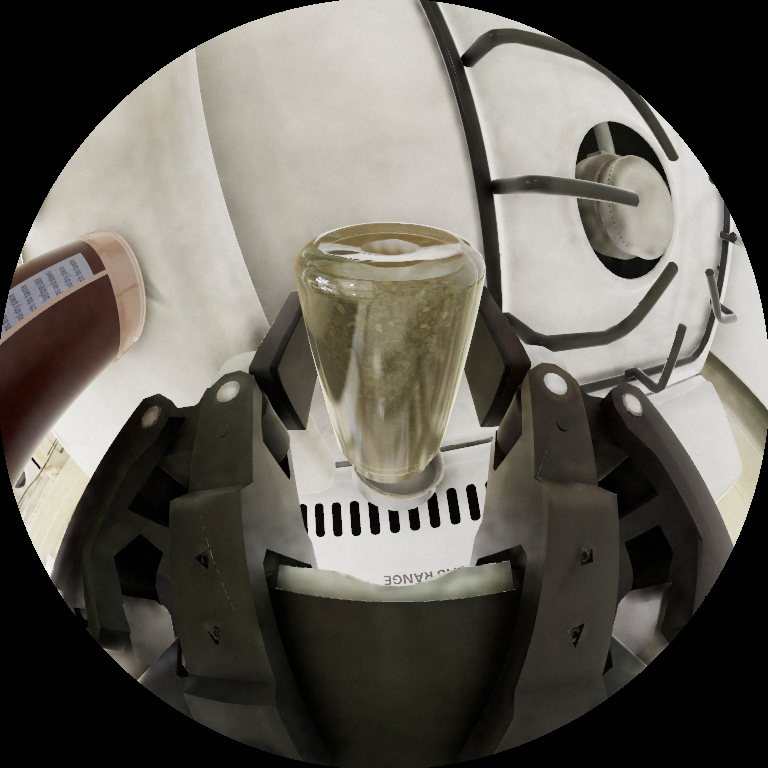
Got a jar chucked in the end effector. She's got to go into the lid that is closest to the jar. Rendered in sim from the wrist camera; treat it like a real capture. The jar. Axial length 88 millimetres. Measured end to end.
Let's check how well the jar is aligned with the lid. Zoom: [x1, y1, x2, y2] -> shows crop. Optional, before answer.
[110, 130, 570, 590]
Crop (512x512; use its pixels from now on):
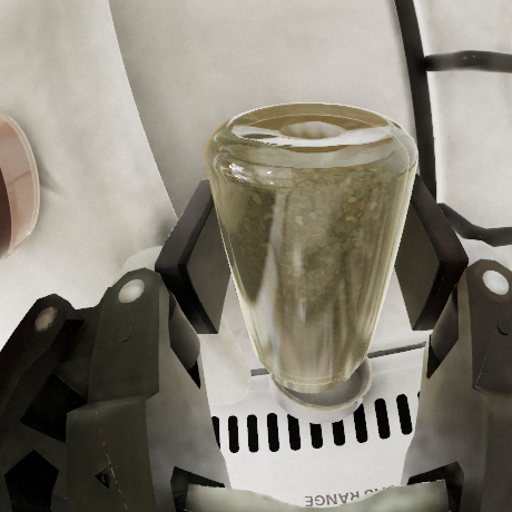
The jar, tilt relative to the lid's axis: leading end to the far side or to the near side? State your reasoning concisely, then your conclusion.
If it were straight, the jar would be seen about 42° from end-on
It's seen about 30° from end-on
Its back end leans 42 - 30 = 12° to the near side, so its leading end points to the far side
Answer: far side
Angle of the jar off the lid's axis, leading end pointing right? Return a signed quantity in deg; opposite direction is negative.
5
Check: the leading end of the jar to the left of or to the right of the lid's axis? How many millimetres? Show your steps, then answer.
Leading end at (311, 348), lid at (322, 365)
Gap along the axis ≈ 11.0 mm
Pushed straight in, it lands at (307, 364)
Its miss has a component of 14.4 px left
Scale that way ≈ 2.3 px/mm
Offset = 14.4 / 2.3 = 6.3 mm
Answer: left, 6.3 mm
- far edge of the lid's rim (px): (329, 333)
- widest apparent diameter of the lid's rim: 93 px
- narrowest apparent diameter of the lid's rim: 71 px
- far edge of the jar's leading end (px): (319, 309)
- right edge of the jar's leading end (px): (360, 356)
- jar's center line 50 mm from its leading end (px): (311, 256)
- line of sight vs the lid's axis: 39 degrees
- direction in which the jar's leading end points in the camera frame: [0.01, 0.68, 0.73]
